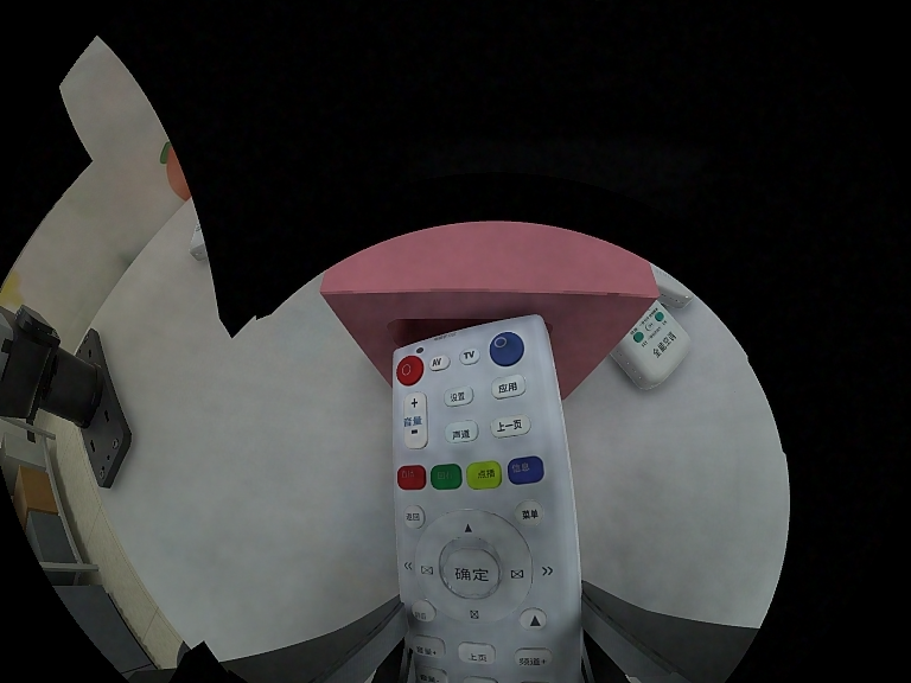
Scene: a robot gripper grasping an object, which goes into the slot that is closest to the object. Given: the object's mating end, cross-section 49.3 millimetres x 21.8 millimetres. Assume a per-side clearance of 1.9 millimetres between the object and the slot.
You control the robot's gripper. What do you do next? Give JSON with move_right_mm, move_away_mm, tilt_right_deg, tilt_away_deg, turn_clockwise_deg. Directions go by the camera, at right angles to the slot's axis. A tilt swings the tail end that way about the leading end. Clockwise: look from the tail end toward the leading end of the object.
{"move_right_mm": 0.3, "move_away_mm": 2.9, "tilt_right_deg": -6, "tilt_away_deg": 1, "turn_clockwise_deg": 21}

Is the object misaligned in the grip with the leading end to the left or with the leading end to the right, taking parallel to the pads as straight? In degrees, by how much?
0.0°

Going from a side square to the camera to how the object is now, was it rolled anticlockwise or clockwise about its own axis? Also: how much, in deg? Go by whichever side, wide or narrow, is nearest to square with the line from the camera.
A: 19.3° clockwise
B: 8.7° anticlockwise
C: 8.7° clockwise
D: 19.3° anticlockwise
D

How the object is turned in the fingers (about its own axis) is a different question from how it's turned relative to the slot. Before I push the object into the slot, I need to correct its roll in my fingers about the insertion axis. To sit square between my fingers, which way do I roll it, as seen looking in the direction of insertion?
Clockwise

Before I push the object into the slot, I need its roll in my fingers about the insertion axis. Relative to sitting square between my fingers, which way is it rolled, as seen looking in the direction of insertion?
Counterclockwise

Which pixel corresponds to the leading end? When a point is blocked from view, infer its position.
(468,337)

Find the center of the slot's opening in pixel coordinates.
(469,337)

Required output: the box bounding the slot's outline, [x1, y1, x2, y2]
[387, 318, 552, 352]

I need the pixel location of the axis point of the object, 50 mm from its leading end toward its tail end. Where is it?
(482,499)

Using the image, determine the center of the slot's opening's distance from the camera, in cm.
10.8 cm

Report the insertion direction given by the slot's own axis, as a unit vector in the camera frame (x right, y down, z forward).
[0.03, -0.91, 0.42]

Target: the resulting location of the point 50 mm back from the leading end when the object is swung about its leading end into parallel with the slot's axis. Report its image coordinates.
(464,500)

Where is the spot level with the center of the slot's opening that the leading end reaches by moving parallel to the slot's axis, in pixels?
(468,333)
